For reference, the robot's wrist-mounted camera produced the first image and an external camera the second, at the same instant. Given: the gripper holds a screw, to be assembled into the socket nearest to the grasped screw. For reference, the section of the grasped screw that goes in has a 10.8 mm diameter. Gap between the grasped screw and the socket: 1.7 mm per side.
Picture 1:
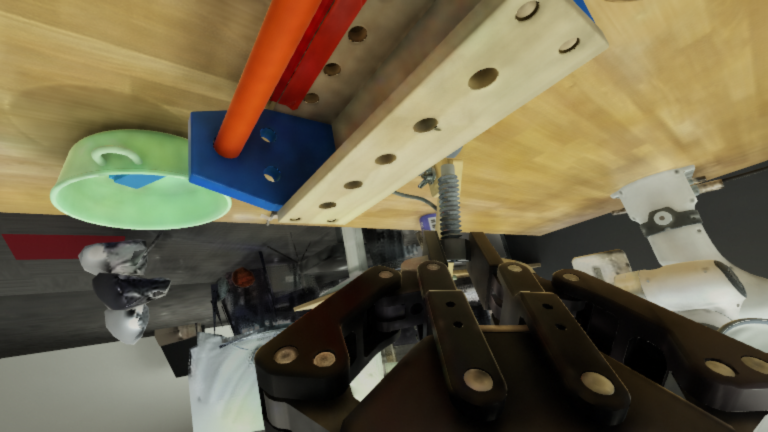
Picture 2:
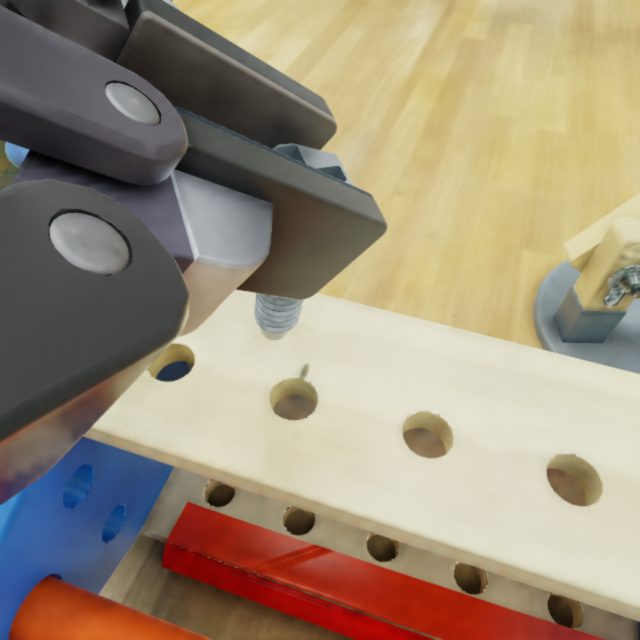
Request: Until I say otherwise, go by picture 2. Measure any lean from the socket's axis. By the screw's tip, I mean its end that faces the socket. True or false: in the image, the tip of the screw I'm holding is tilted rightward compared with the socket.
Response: False
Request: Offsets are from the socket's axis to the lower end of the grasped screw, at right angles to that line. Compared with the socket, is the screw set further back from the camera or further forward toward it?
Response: Further back
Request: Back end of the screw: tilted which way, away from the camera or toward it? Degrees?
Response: Toward the camera, 9°
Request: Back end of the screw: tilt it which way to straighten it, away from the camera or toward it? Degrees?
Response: Away from the camera, 9°
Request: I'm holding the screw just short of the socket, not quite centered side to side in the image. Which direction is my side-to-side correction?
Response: Rightward.
